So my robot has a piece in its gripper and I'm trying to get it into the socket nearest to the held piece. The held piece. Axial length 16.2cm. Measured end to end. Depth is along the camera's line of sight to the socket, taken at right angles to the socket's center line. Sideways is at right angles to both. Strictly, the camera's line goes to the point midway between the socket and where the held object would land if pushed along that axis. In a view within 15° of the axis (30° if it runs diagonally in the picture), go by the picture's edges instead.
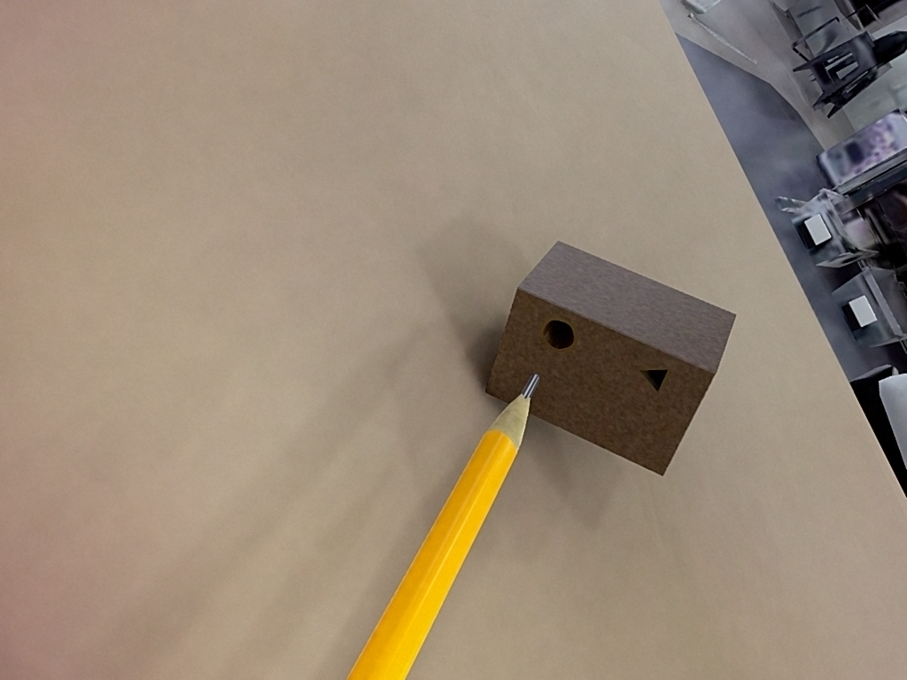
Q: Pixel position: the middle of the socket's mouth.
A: (558, 334)
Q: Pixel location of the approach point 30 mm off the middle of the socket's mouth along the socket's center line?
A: (511, 402)
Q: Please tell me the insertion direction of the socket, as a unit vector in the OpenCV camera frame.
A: [0.42, -0.45, 0.79]
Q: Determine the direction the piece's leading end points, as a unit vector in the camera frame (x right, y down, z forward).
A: [0.36, -0.49, 0.80]
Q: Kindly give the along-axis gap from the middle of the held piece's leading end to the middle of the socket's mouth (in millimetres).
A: 16.2 mm
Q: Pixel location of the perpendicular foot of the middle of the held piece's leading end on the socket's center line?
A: (534, 368)
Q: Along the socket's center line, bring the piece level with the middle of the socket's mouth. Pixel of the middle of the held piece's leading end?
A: (560, 340)
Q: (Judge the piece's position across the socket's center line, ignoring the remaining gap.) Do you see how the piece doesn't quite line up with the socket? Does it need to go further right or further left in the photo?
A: It needs to go further left.
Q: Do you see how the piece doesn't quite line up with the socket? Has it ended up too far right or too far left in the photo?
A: It's ended up too far right.
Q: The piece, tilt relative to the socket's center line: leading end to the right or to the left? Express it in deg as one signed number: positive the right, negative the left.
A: -4
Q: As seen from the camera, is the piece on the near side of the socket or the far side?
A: far
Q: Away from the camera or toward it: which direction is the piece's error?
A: Away from the camera.
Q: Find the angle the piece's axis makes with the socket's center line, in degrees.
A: 4 deg
